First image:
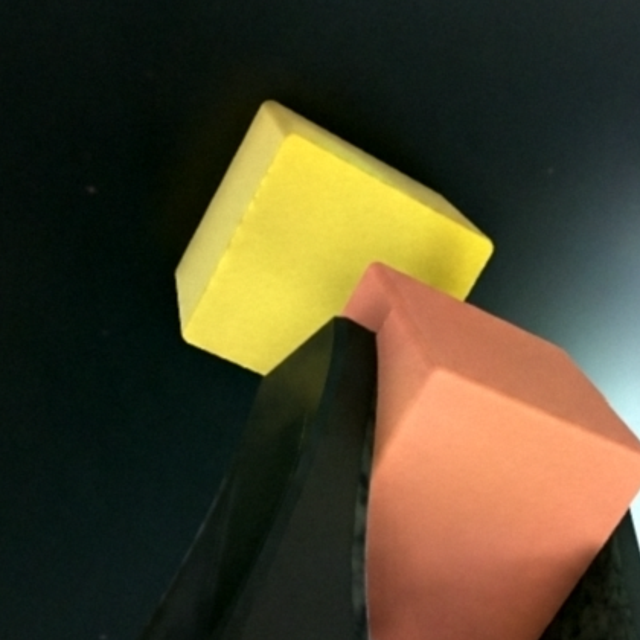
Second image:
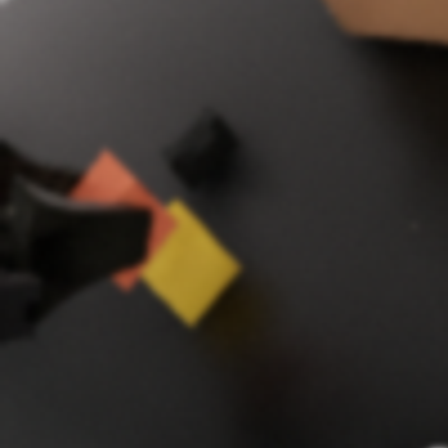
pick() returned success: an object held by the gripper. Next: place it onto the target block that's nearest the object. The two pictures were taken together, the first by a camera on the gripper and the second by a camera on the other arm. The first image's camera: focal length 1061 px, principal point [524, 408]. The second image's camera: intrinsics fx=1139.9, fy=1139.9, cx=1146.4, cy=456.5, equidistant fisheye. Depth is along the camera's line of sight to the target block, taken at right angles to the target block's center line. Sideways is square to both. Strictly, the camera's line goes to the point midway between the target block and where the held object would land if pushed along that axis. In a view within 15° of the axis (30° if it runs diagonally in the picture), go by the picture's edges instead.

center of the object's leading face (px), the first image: [411, 409]
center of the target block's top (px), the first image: [342, 290]
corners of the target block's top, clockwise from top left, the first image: [288, 126], [499, 243], [389, 431], [176, 339]
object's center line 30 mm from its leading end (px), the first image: [478, 529]
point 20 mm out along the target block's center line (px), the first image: [367, 335]
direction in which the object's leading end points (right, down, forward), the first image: [-0.35, -0.47, 0.81]
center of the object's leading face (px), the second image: [138, 241]
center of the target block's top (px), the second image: [163, 241]
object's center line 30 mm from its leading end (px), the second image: [97, 203]
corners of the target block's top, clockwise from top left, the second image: [175, 197], [204, 226], [151, 288], [125, 256]
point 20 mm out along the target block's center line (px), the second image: [138, 214]
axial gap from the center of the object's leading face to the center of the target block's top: 17.4 mm
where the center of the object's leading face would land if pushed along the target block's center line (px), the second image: [161, 265]
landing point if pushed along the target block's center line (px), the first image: [387, 364]

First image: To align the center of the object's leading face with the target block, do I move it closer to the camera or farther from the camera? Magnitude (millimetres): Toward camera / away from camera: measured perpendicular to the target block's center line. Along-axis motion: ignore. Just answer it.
closer, 14.1 mm

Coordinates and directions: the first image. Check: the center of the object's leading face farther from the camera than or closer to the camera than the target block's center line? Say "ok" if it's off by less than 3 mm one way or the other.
farther

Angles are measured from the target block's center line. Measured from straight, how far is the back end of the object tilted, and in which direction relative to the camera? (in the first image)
6°, away from the camera

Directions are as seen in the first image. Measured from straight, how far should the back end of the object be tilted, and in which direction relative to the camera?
6°, toward the camera

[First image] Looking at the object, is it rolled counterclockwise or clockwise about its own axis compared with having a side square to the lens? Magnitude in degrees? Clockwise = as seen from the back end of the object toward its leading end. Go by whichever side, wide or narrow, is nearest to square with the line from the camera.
counterclockwise, 35°

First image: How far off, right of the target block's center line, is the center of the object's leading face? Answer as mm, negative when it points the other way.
0.4
